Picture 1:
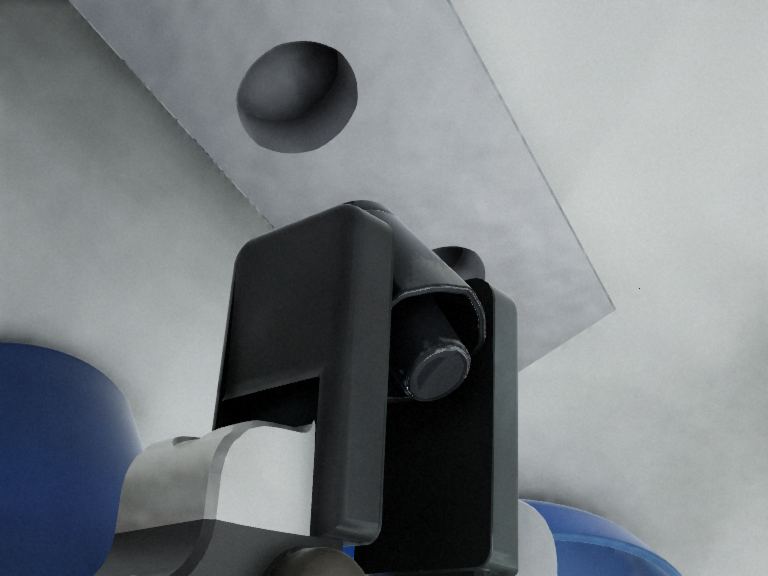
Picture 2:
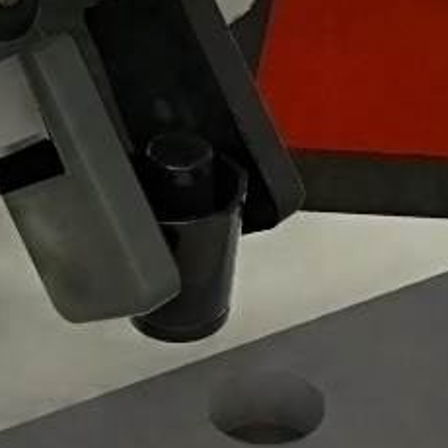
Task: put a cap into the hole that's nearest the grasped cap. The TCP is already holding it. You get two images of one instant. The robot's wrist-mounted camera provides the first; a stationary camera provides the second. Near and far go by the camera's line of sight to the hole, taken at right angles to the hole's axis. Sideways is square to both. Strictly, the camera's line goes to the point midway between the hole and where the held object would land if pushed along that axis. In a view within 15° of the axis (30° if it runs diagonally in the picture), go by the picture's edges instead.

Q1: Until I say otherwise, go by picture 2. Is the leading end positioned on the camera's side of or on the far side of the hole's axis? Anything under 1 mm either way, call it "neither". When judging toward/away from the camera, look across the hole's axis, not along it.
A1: Camera's side
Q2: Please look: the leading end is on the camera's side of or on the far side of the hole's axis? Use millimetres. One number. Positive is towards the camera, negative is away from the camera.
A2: 2.0
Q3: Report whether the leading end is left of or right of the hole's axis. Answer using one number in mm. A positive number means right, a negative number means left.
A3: -12.8
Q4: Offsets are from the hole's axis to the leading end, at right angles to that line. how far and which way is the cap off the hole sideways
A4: 12.8 mm left
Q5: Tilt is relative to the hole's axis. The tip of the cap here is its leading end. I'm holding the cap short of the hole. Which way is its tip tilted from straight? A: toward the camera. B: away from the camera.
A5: B
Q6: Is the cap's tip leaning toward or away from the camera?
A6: It's leaning away from the camera.
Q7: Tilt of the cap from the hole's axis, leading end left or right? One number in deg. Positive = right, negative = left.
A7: -1
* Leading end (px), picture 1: (350, 244)
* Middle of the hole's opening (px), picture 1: (298, 99)
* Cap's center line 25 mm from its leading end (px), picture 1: (427, 358)
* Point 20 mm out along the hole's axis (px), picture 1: (336, 171)
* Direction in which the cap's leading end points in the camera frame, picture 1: [-0.39, -0.58, 0.72]
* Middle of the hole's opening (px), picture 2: (266, 406)
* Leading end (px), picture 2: (178, 310)
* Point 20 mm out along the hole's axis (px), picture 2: (267, 296)
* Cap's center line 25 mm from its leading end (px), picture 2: (179, 167)
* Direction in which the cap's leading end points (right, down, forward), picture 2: [-0.04, 0.76, 0.64]
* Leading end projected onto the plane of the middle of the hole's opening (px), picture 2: (180, 415)
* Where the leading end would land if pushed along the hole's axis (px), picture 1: (314, 172)
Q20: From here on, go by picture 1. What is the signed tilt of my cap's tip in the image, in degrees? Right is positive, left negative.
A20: -5°
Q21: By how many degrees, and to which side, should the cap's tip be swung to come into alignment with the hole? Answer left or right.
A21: 5 degrees, right
